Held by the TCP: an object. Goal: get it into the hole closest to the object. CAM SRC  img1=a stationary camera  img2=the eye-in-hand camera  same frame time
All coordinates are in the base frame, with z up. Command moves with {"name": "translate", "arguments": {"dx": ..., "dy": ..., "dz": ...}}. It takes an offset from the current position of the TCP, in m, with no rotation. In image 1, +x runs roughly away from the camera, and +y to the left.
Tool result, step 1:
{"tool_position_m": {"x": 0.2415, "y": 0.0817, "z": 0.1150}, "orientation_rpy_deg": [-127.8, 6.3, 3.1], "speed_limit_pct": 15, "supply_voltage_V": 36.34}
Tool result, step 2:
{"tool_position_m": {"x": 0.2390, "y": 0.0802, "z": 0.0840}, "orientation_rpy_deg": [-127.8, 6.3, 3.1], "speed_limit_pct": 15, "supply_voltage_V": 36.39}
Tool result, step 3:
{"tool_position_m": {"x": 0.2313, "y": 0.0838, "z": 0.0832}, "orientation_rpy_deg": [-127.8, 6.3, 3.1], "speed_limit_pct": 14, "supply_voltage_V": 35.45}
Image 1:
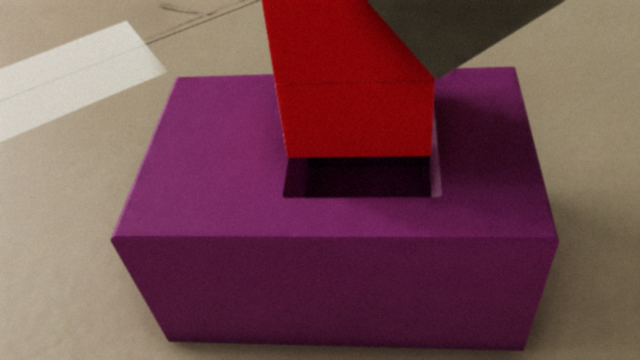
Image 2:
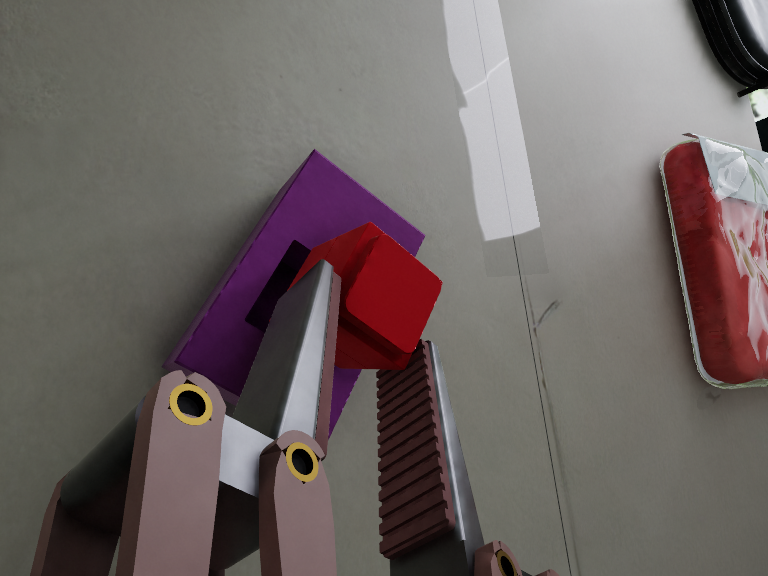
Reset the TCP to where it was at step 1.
{"name": "translate", "arguments": {"dx": 0.0102, "dy": -0.0021, "dz": 0.0318}}
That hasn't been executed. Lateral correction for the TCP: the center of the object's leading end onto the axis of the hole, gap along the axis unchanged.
{"name": "translate", "arguments": {"dx": -0.0045, "dy": -0.0008, "dz": 0.0000}}
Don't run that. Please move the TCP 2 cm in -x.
{"name": "translate", "arguments": {"dx": -0.0200, "dy": 0.0000, "dz": 0.0000}}
